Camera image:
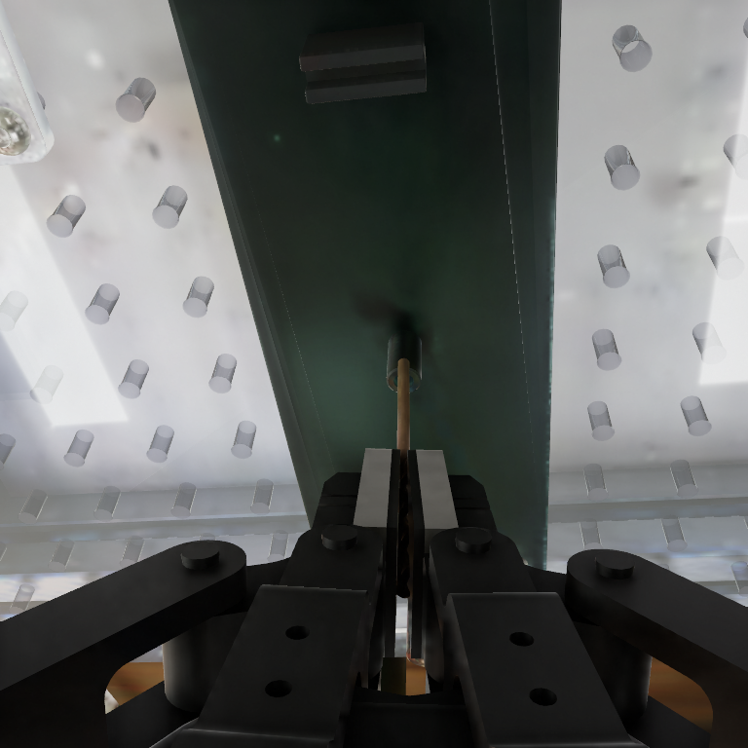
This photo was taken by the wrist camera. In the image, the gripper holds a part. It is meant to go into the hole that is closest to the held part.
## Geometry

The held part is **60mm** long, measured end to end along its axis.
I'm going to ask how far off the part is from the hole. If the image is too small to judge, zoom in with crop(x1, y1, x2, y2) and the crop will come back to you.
crop(290, 280, 490, 480)
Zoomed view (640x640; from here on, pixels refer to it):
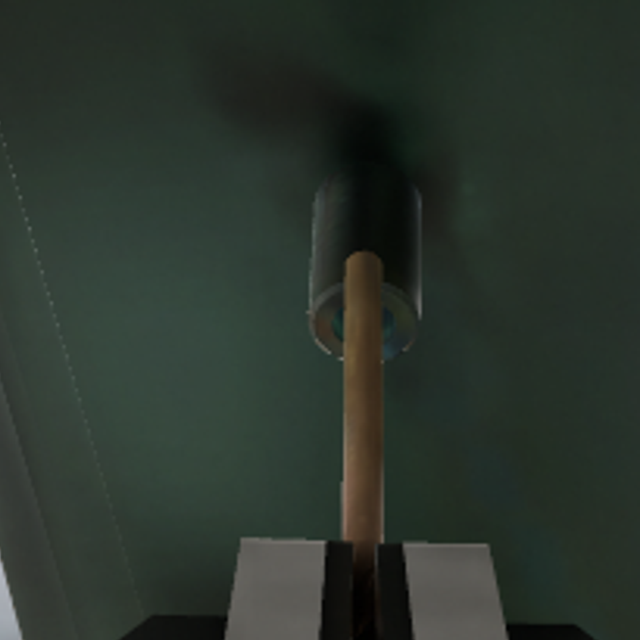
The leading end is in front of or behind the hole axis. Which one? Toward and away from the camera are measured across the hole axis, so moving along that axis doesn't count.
In front
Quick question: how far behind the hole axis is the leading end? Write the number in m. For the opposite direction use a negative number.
-0.0081
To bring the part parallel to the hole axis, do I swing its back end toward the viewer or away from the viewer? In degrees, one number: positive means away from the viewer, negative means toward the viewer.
0
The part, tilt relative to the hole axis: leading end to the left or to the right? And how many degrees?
Left, 1°
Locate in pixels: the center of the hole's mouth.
[364, 325]
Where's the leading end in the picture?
[363, 262]
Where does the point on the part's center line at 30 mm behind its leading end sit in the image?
[362, 583]
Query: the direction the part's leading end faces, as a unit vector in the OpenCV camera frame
[0.03, -0.65, 0.76]
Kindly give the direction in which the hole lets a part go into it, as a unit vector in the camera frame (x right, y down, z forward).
[0.05, -0.65, 0.76]
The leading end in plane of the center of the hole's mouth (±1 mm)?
No
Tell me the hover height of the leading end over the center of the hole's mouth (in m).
0.0029 m
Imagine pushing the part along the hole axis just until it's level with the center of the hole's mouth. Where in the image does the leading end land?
[364, 236]
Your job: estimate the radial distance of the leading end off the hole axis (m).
0.0081 m
